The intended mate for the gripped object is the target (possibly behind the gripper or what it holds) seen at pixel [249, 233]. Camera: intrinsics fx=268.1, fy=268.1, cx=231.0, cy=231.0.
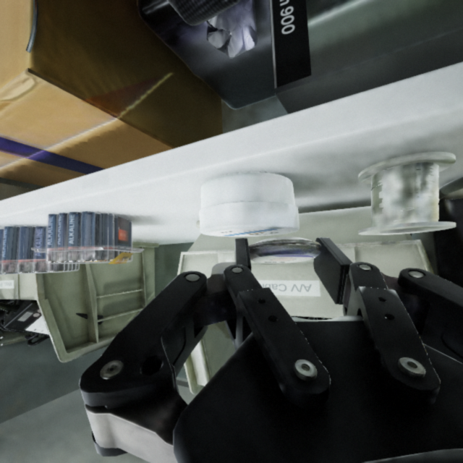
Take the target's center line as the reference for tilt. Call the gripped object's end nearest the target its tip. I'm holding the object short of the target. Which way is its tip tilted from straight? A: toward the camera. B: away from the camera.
B
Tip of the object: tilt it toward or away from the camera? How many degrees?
Toward, 8°
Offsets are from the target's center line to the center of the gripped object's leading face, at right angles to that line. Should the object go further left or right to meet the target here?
left
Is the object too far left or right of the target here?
right
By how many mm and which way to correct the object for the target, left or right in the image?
18.4 mm left
